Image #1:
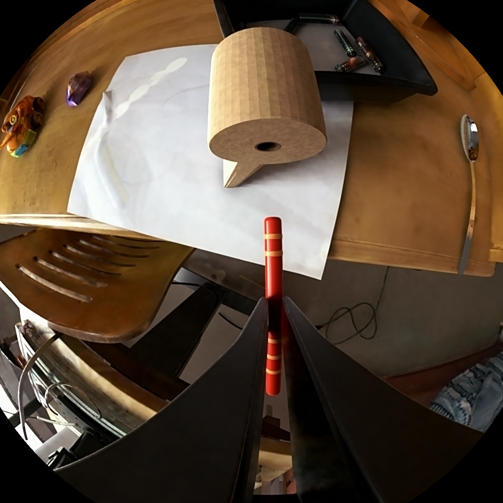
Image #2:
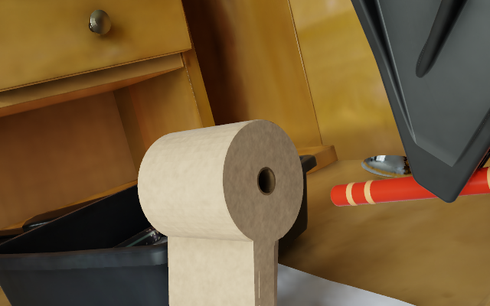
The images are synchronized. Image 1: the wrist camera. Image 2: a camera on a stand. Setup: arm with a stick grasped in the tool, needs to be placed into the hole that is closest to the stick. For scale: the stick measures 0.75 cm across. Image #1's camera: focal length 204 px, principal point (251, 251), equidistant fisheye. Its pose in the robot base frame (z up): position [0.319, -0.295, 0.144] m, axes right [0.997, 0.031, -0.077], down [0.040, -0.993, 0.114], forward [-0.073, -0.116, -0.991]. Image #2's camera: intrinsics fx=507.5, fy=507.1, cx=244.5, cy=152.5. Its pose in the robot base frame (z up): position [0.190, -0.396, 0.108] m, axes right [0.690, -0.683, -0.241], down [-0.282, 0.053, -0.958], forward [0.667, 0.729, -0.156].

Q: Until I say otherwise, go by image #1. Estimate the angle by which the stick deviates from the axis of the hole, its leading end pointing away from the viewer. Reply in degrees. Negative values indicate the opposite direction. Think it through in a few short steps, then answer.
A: If it were straight, the stick would be seen about 87° from end-on
It's seen about 83° from end-on
Its back end leans 87 - 83 = 4° toward the viewer, so its leading end points away from the viewer
Answer: 4
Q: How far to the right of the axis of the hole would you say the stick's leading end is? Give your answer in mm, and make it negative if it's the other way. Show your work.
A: Leading end at (272, 217), hole at (267, 147)
Gap along the axis ≈ 28.0 mm
Pushed straight in, it lands at (269, 152)
Its miss has a component of 1.4 px to the right
Scale that way ≈ 2.45 px/mm
Offset = 1.4 / 2.45 = 0.6 mm
Answer: 0.6
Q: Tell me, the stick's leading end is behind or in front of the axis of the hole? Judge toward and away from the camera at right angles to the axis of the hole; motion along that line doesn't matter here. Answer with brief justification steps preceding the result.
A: Image #1: leading end at (272, 217), hole at (267, 147)
Image #2: leading end at (335, 195), hole at (266, 181)
Let g be the gap along the axis, d the offset away from image #1's camera, and s the offset to the right in image #1
s ≈ 0.6 mm
In image #1 it looks 28.3 mm out along the axis: 0.92 g + 0.39 d = 28.3
In image #2 it looks 6.0 mm across the axis (down is positive): 0.95 d - 0.31 s = 6.0
Solving: g = 28.0 mm, d = 6.5 mm
Answer: Behind
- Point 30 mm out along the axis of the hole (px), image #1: (271, 221)
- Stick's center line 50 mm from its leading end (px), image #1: (274, 333)
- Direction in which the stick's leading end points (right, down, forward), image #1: [-0.03, -1.00, -0.04]
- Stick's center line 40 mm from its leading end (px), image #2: (451, 183)
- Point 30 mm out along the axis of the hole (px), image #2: (334, 178)
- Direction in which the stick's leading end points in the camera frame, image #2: [-0.71, 0.14, 0.69]
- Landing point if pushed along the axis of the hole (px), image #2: (271, 196)
